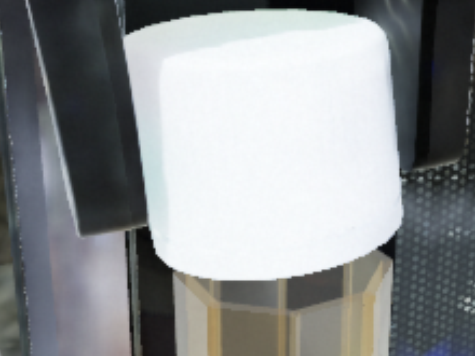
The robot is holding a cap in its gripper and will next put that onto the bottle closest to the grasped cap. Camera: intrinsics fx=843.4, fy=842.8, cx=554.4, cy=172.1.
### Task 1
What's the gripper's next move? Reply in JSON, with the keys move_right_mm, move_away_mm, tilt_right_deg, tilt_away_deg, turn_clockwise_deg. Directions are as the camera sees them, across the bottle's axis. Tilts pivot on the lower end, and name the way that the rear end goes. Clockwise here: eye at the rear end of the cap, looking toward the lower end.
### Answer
{"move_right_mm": 0.5, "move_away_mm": -3.9, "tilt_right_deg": 6, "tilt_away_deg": 0, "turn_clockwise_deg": 0}
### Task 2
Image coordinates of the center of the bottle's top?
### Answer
[287, 265]
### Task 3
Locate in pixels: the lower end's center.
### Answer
[283, 224]
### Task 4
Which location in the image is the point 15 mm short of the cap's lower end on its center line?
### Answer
[270, 110]
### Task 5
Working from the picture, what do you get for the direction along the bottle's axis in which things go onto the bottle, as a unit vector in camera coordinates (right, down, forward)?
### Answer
[-0.11, 0.94, 0.32]
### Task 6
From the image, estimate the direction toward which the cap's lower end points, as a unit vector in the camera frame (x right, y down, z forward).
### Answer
[-0.01, 0.94, 0.35]
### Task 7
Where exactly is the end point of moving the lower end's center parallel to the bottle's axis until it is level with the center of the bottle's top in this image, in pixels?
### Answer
[283, 252]
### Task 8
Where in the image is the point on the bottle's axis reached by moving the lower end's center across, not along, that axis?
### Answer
[287, 236]
